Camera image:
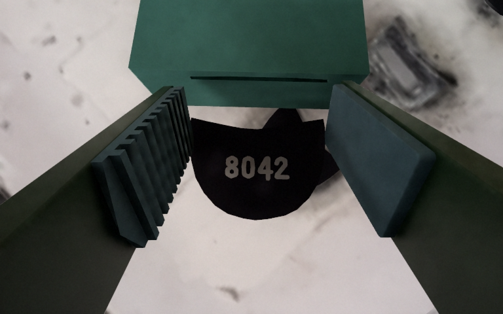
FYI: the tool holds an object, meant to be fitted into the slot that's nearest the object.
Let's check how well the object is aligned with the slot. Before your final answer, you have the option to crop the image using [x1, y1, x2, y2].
[100, 30, 380, 310]
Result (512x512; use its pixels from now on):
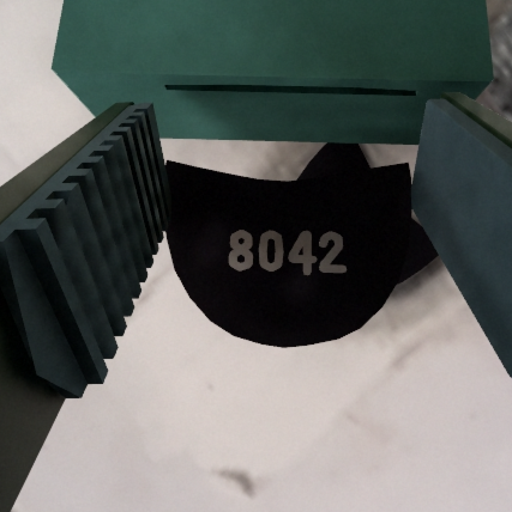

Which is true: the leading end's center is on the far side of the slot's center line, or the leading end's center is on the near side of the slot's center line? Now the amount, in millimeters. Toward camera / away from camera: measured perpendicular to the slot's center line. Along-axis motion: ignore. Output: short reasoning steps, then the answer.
Leading end at x=287, y=159, slot at x=290, y=89
Gap along the axis ≈ 14.4 mm
Pushed straight in, it lands at x=289, y=100
Its miss has a component of 11.0 px to the far side
Scale that way ≈ 2.54 px/mm
Offset = 11.0 / 2.54 = 4.3 mm
So: far side, 4.3 mm

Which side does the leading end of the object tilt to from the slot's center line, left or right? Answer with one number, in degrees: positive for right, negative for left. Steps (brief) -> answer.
Leading end at x=287, y=159
30 mm back along its center line: x=283, y=298
If it were straight, that would be at x=283, y=299
The difference has a component of 0.5 px right
At about 4.85 px/mm, that's 0.5 / 4.85 = 0.1 mm
Its rear end leans asin(0.1 / 30) = 0° that way
So: 0

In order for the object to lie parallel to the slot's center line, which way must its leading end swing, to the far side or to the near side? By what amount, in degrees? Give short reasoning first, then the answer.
If it were straight, the object would be seen about 67° from end-on
It's seen about 76° from end-on
Its rear end leans 76 - 67 = 9° to the far side, so its leading end points to the near side
So: far side, 9°
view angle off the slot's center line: 57°
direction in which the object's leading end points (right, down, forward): [0.03, -1.00, 0.07]
